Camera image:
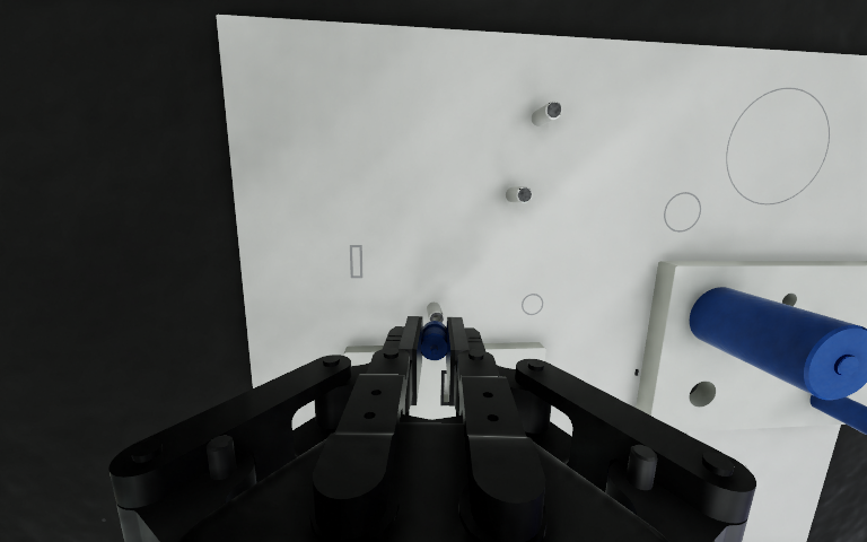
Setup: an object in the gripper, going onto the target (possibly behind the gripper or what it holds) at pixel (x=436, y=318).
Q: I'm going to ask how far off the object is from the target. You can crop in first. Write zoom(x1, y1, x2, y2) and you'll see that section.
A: zoom(380, 270, 500, 390)
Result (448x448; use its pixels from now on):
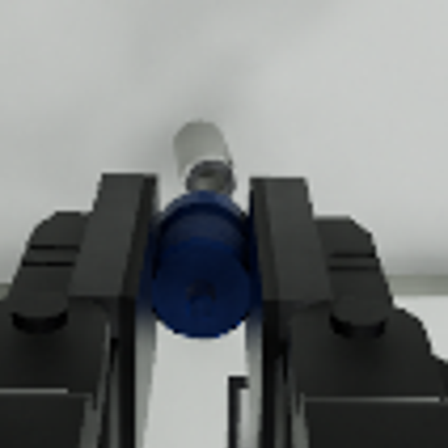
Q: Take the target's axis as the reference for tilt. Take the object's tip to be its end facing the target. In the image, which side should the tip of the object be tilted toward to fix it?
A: Left
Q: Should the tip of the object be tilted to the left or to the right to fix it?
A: The tip should be tilted to the left.
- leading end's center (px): (203, 236)
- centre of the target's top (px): (210, 183)
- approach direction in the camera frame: [-0.09, -0.21, 0.97]
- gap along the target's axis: 18 mm
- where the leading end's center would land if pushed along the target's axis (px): (190, 185)
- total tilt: 6°
